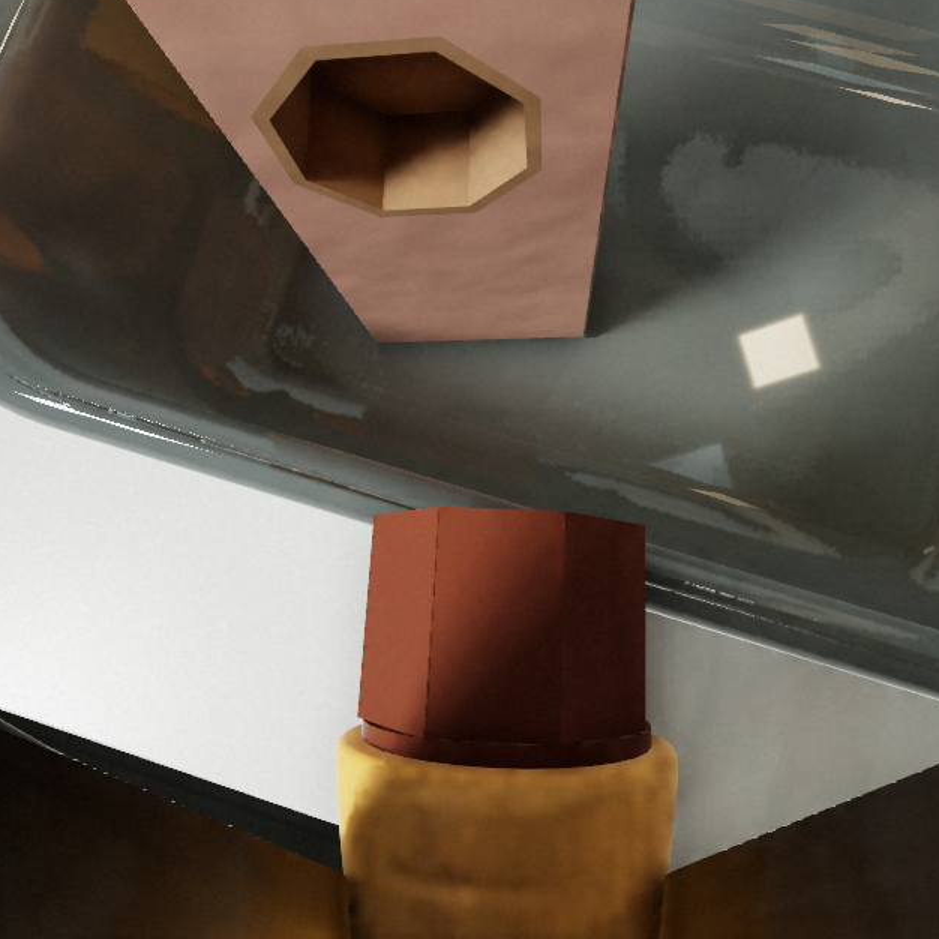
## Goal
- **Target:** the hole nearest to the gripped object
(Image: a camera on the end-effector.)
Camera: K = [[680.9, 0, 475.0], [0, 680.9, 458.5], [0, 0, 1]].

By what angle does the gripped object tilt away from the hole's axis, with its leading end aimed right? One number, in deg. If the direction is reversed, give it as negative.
1
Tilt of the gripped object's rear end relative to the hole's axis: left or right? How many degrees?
1° left
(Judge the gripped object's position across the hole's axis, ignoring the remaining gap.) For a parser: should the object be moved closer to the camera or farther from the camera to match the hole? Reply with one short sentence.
It should be moved farther from the camera.
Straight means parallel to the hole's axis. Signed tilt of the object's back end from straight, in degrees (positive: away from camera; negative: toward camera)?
-2°
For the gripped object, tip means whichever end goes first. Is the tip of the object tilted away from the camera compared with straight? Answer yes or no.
yes
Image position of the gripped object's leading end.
(509, 523)
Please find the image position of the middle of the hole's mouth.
(404, 145)
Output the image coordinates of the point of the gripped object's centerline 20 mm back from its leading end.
(507, 702)
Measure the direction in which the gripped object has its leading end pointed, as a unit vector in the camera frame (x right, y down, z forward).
[0.02, -0.98, 0.21]
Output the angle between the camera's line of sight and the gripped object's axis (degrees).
83
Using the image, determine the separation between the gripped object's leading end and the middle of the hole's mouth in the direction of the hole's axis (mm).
49.2
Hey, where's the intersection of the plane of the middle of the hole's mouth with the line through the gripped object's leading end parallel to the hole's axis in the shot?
(508, 142)
